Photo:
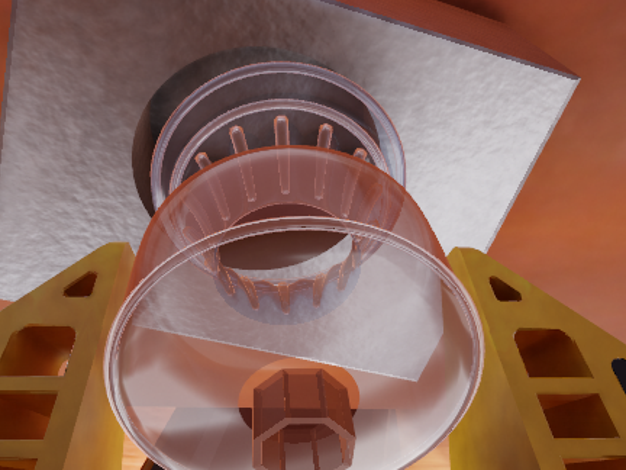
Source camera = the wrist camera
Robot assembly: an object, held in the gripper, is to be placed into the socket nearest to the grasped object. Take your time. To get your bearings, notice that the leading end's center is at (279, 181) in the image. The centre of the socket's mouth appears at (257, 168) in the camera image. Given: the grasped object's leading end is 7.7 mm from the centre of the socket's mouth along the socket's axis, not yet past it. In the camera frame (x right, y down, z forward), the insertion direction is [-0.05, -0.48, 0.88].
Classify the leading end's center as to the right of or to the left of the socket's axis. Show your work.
Leading end at (279, 181), socket at (257, 168)
Gap along the axis ≈ 7.7 mm
Pushed straight in, it lands at (278, 169)
Its miss has a component of 20.8 px to the right
Scale that way ≈ 3.4 px/mm
Offset = 20.8 / 3.4 = 6.1 mm
Answer: right
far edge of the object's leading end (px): (281, 281)
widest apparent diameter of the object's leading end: 250 px
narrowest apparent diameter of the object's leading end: 220 px
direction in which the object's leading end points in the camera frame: [-0.06, -0.49, 0.87]
